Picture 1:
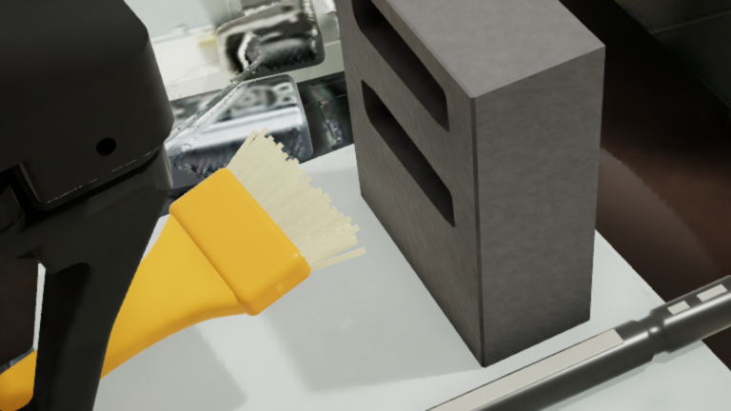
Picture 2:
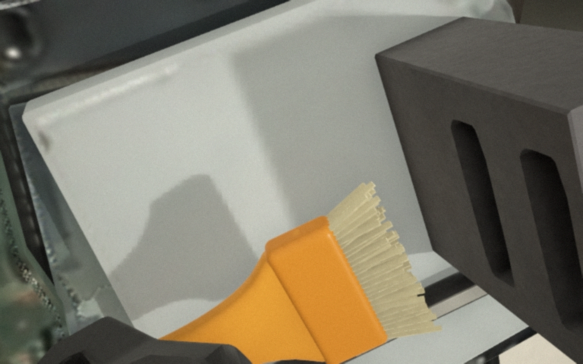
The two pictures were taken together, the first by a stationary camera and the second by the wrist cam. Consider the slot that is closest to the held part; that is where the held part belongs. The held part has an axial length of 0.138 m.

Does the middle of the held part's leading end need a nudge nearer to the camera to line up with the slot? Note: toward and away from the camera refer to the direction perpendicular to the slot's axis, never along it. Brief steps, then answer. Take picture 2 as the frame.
Picture 2: leading end at [408, 255], slot at [484, 206]
Picture 1: leading end at [315, 182], slot at [406, 151]
Let g be the gap along the axis, d the offset away from picture 2's camera, and s the offset downward in picture 2
s ≈ 2.4 mm
In picture 2 it looks 18.0 mm out along the axis: 0.93 g + 0.38 d = 18.0
In picture 1 it looks -0.9 mm across the axis (down is positive): 0.97 d + 0.25 s = -0.9
Solving: g = 20.0 mm, d = -1.5 mm
Answer: No

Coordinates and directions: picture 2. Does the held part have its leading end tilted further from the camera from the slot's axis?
No

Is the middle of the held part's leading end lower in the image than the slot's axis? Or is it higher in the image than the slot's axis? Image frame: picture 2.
Lower

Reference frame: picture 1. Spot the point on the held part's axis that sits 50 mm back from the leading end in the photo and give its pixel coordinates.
[102, 337]

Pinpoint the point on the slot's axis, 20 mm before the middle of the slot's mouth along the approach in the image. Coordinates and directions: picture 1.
[315, 187]

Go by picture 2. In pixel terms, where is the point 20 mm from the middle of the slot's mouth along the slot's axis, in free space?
[402, 245]

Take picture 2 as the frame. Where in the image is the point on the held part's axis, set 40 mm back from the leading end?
[237, 334]

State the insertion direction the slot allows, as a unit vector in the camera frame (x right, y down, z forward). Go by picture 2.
[0.90, -0.41, 0.16]

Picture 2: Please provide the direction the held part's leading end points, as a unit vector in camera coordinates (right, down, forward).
[0.90, -0.43, -0.10]

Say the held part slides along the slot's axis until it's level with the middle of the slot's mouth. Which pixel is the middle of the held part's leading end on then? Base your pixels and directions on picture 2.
[491, 215]

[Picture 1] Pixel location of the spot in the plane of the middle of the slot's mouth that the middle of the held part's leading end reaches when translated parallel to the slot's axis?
[408, 145]

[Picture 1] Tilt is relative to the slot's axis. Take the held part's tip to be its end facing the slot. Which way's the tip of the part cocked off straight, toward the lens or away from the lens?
Toward

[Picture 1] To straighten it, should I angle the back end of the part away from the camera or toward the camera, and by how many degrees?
Toward the camera, 5 degrees
